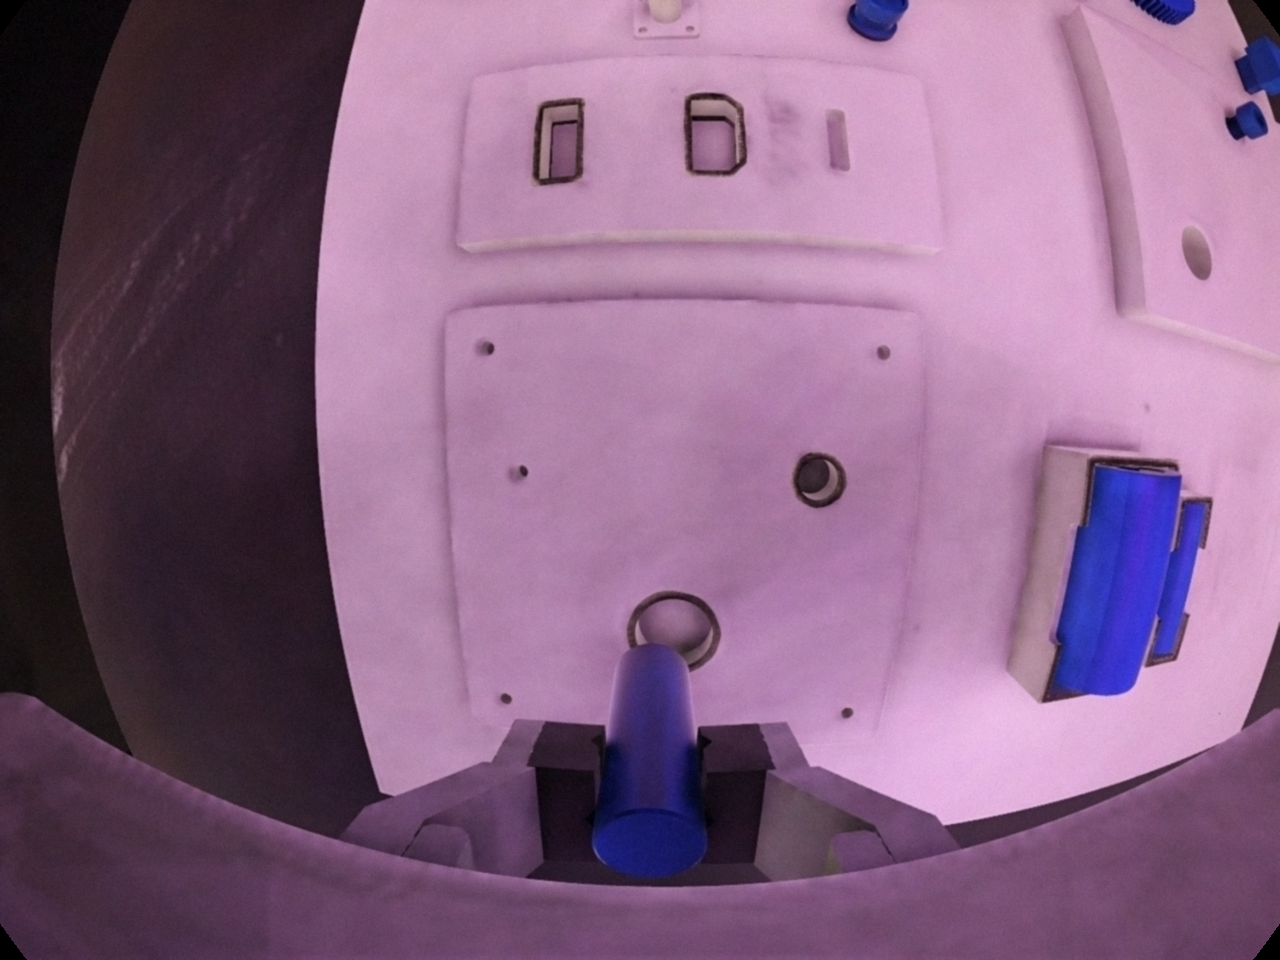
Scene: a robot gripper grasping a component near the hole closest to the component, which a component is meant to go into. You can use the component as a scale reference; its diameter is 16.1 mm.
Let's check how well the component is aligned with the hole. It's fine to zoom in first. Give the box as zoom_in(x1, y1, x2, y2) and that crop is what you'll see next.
zoom_in(450, 520, 870, 940)
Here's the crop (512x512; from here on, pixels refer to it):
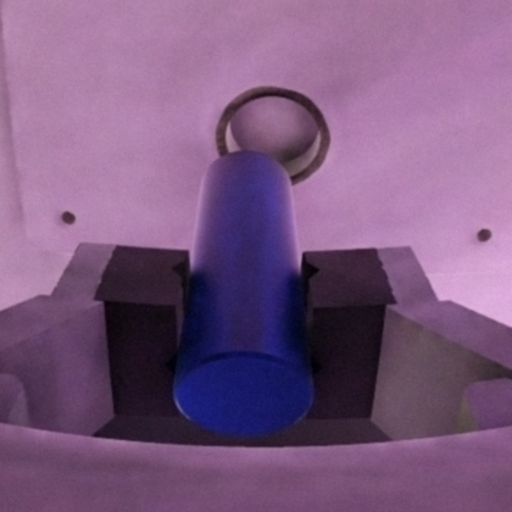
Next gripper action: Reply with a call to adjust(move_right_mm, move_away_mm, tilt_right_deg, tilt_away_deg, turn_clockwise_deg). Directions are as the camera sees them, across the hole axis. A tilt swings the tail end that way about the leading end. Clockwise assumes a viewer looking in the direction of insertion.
adjust(3.6, -3.0, -4, -1, 0)
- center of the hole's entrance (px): (272, 140)
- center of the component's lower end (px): (246, 188)
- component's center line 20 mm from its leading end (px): (245, 255)
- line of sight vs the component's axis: 31°
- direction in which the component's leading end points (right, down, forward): [0.03, -0.18, 0.98]
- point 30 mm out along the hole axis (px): (263, 221)
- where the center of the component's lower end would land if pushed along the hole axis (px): (252, 151)
